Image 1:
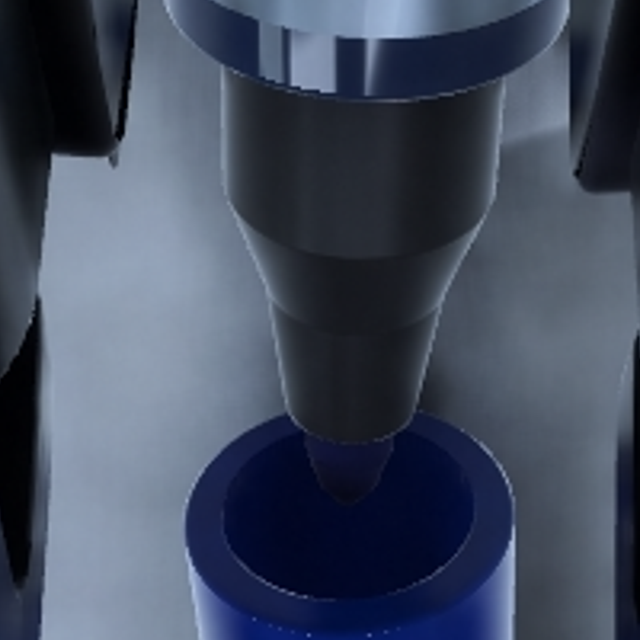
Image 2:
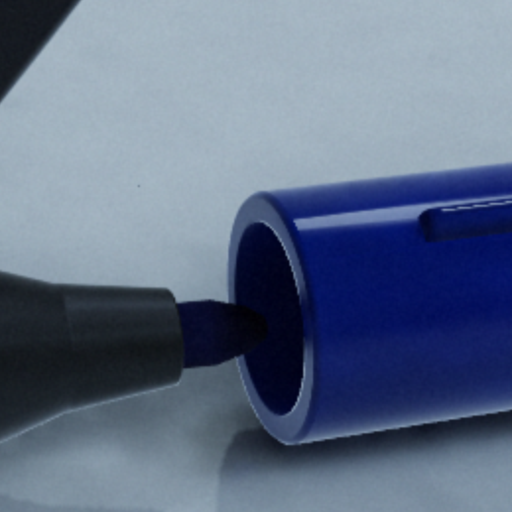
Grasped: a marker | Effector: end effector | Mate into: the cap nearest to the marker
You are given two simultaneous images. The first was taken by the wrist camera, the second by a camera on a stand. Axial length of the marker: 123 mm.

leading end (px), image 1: (347, 498)
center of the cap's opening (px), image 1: (348, 507)
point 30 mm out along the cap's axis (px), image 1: (314, 23)
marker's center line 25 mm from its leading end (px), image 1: (362, 106)
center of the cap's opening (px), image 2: (269, 318)
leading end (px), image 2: (268, 326)
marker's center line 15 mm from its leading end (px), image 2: (58, 347)
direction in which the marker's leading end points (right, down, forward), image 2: [0.95, -0.09, 0.31]
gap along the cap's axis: 0.0001 m
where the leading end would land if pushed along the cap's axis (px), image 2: (269, 326)
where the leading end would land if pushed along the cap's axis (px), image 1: (347, 499)
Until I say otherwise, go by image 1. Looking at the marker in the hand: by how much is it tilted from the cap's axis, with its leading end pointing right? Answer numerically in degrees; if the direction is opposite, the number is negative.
-5
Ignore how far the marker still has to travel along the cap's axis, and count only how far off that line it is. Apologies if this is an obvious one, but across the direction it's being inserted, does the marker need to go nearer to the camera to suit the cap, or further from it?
nearer
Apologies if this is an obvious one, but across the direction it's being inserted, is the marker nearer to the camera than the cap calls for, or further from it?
further
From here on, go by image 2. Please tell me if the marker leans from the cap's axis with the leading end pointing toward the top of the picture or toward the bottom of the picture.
down
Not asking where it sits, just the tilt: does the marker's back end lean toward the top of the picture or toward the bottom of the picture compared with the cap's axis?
up
